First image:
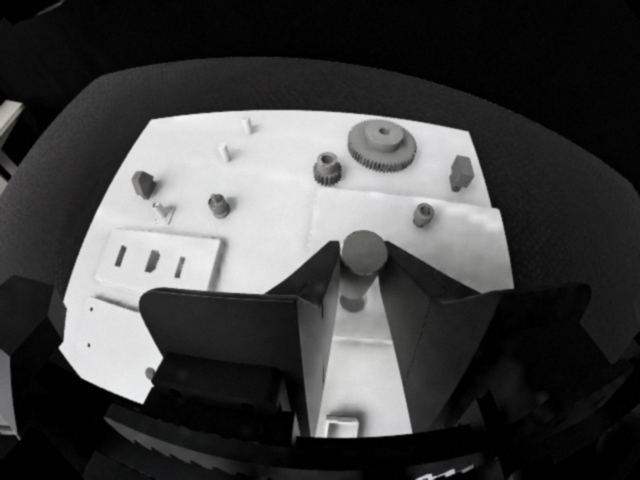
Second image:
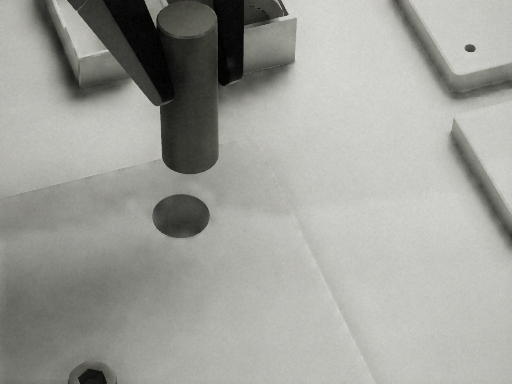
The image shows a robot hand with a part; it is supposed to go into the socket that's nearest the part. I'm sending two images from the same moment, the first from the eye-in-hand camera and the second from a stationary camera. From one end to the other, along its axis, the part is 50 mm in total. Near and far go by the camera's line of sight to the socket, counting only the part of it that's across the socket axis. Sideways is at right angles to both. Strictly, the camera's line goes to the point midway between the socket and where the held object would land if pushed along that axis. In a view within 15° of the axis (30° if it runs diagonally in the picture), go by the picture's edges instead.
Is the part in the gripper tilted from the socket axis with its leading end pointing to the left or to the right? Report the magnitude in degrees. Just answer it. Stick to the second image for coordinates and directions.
Right, 1°

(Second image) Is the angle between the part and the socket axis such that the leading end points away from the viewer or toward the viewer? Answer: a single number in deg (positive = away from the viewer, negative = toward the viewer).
-5

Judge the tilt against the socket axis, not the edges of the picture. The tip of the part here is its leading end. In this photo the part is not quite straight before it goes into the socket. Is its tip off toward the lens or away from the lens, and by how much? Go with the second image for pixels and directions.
Toward the lens, 5°

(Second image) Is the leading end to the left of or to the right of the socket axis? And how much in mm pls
Right, 2.9 mm
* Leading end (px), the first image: [353, 283]
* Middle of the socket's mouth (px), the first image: [353, 298]
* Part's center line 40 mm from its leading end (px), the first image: [361, 260]
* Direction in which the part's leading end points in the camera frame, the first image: [0.04, 0.37, 0.93]
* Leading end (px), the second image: [190, 156]
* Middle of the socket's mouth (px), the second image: [180, 215]
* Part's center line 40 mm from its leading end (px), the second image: [187, 46]
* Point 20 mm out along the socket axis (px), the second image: [180, 170]
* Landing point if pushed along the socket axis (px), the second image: [190, 215]
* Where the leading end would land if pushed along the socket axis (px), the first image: [349, 296]
